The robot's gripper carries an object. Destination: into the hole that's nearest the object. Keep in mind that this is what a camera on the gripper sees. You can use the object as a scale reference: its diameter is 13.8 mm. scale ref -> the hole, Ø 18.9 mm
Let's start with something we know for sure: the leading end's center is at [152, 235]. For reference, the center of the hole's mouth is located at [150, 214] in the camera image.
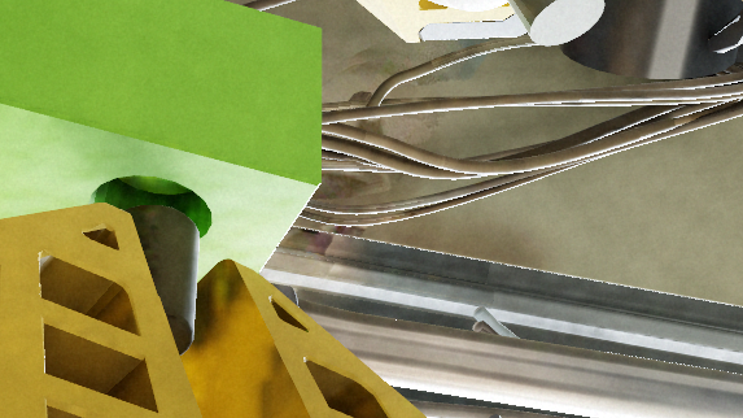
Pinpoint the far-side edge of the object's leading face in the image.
[148, 264]
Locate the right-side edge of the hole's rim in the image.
[211, 224]
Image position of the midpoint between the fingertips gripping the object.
[159, 250]
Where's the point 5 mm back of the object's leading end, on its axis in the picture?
[151, 261]
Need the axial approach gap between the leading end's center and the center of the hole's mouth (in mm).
4 mm
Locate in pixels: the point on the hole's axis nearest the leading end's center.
[146, 236]
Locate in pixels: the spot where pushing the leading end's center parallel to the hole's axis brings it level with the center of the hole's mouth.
[156, 212]
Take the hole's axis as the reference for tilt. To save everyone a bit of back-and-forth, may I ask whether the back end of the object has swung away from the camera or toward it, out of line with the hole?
Toward
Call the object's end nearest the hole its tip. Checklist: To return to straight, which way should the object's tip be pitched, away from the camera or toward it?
The tip should be pitched 9° toward the camera.
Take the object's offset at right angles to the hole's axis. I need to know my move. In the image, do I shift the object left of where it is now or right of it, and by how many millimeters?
Left of it, 1 mm
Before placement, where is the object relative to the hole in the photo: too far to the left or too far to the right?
It's too far to the right.
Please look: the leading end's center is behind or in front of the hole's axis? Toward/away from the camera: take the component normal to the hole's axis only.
In front
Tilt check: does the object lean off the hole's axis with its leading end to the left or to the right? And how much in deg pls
Left, 4 degrees
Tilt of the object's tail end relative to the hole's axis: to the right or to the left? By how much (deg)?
Right, 4 degrees
